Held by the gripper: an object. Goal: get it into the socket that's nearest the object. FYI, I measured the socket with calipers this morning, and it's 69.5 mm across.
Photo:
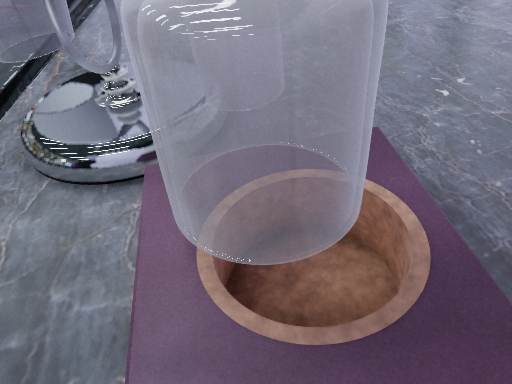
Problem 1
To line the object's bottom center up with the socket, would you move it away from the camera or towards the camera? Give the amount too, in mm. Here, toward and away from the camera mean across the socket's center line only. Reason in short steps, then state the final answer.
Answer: Bottom at (266, 193), socket at (308, 238)
Gap along the axis ≈ 10.7 mm
Pushed straight in, it lands at (268, 214)
Its miss has a component of 25.9 px away from the camera
Scale that way ≈ 1.95 px/mm
Offset = 25.9 / 1.95 = 13.3 mm
Final answer: Towards, 13.3 mm
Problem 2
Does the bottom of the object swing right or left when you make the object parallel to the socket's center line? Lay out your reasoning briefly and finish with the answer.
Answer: Bottom at (266, 193)
50 mm back along its center line: (257, 60)
If it were straight, that would be at (252, 61)
The difference has a component of 4.7 px right
At about 3.49 px/mm, that's 4.7 / 3.49 = 1.3 mm
Its top leans asin(1.3 / 50) = 1° that way, so its bottom points left
Final answer: Right
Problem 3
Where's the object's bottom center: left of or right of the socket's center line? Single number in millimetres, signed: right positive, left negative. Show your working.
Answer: Bottom at (266, 193), socket at (308, 238)
Gap along the axis ≈ 10.7 mm
Pushed straight in, it lands at (268, 214)
Its miss has a component of 39.2 px left
Scale that way ≈ 2.72 px/mm
Offset = 39.2 / 2.72 = 14.4 mm
Final answer: -14.4
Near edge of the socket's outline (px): (318, 327)
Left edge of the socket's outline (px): (212, 243)
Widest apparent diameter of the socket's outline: 200 px
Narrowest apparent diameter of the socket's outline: 149 px
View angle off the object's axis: 50°
